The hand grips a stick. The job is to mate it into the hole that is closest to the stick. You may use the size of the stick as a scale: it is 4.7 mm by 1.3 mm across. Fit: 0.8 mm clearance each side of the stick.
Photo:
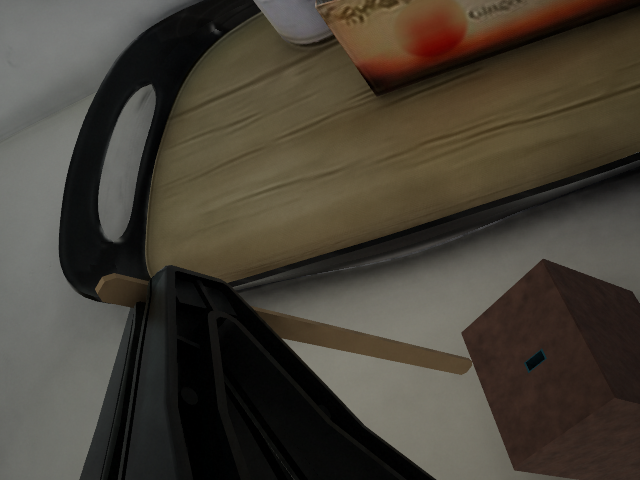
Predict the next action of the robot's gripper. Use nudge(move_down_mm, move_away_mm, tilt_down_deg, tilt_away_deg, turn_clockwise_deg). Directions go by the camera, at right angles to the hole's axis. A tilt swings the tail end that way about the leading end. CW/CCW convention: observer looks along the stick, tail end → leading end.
nudge(-6.2, 3.9, 0, 16, 18)
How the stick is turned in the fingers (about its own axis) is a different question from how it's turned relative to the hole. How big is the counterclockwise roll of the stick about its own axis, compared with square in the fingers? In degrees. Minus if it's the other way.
+11.9
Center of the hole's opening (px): x=535, y=360
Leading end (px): x=468, y=367
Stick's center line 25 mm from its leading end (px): x=413, y=355
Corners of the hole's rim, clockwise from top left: x=525, y=362, x=540, y=350, x=544, y=358, x=529, y=371
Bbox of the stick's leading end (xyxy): [461, 358, 474, 375]
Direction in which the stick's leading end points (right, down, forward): [0.67, 0.24, 0.70]
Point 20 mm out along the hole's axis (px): x=485, y=347
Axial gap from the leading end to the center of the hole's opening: 28.5 mm
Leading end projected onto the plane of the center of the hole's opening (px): x=541, y=384
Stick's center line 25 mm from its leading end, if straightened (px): x=394, y=349
